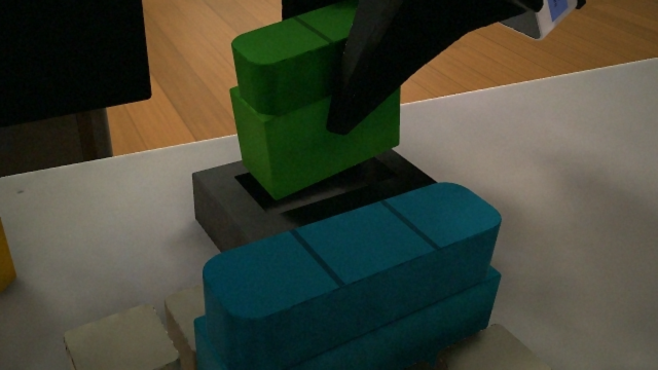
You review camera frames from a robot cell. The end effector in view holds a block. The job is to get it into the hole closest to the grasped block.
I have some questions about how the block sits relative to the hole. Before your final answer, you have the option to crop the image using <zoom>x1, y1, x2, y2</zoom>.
<zoom>170, 0, 530, 360</zoom>
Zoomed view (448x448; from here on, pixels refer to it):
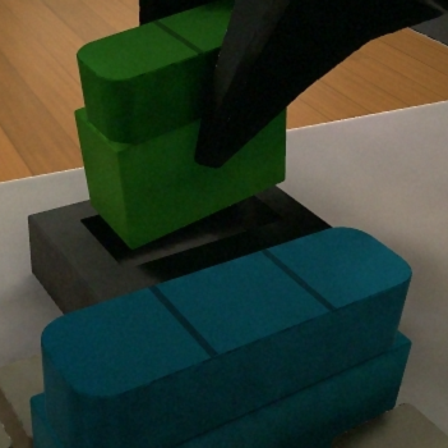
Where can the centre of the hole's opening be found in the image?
(183, 219)
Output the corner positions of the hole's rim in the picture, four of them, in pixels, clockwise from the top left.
(79, 219), (232, 178), (285, 219), (124, 269)
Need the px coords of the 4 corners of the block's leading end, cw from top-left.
(90, 204), (237, 143), (286, 180), (131, 250)
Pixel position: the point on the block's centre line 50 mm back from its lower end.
(178, 60)
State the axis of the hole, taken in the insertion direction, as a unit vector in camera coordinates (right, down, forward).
[-0.06, 0.84, 0.54]
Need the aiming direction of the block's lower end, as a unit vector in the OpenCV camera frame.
[0.05, 0.76, 0.64]
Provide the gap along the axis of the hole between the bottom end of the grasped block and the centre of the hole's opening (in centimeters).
1.23 cm
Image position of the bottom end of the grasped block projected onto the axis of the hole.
(185, 189)
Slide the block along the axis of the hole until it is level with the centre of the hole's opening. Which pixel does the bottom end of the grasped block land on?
(187, 222)
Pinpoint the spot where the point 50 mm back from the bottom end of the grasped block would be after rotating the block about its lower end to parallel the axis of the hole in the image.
(197, 52)
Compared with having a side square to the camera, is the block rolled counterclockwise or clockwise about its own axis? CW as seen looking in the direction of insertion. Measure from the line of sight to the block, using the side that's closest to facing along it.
Counterclockwise
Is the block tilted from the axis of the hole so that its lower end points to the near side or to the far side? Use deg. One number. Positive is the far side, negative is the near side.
7
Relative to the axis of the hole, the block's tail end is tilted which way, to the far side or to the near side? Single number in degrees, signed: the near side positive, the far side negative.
7
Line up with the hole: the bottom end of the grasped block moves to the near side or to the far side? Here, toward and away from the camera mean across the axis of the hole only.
Far side
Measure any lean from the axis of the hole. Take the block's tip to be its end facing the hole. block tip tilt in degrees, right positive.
6
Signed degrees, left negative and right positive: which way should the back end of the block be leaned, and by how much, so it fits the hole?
+6°
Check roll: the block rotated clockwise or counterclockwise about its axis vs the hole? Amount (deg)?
0°
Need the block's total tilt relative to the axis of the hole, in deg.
10°
